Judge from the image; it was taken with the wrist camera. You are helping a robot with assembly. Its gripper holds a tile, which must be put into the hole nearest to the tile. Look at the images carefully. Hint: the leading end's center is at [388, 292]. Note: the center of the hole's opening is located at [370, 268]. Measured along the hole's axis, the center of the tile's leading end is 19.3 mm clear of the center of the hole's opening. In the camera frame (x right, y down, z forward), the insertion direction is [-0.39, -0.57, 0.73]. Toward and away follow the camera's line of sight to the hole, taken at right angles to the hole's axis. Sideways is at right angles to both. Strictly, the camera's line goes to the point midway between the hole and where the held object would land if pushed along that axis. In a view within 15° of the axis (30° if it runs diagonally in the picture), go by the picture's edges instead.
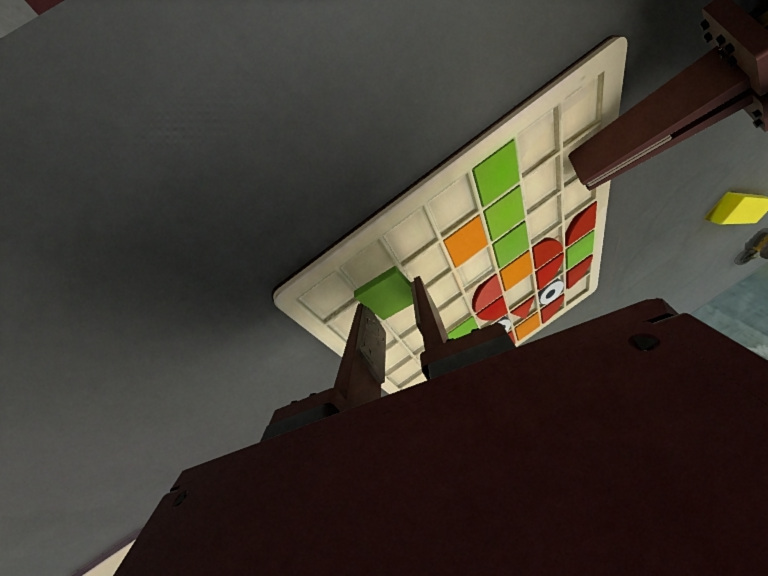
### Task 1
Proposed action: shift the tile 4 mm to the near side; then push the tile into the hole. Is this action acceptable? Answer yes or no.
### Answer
No. Tilt the tile's tail end 15.9 deg right, pivoting on its leading end. Twist it 8.6 deg clockwise, as seen from its tail end. Then make that move, and guide it straight in.
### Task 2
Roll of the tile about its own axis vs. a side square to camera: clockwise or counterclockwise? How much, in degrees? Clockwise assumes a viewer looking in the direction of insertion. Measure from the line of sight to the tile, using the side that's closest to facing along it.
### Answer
counterclockwise, 25.8 deg
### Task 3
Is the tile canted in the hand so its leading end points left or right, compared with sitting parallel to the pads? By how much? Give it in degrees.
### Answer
Can't tell exactly from this view: probably between 19.0 deg left and 9.0 deg right. A closer look or another angle would help.
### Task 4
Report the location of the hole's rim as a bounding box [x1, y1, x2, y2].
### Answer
[338, 238, 399, 295]
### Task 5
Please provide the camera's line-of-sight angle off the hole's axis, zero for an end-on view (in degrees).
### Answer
38.9 deg
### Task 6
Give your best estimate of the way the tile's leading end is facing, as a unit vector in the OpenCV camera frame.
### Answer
[-0.14, -0.70, 0.70]
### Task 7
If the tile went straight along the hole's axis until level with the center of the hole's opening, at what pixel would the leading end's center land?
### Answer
[374, 272]
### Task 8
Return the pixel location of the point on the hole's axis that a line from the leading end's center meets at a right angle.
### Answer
[384, 287]
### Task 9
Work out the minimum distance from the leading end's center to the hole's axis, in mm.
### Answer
4 mm
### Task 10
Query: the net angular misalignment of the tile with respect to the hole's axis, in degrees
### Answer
15.9 deg
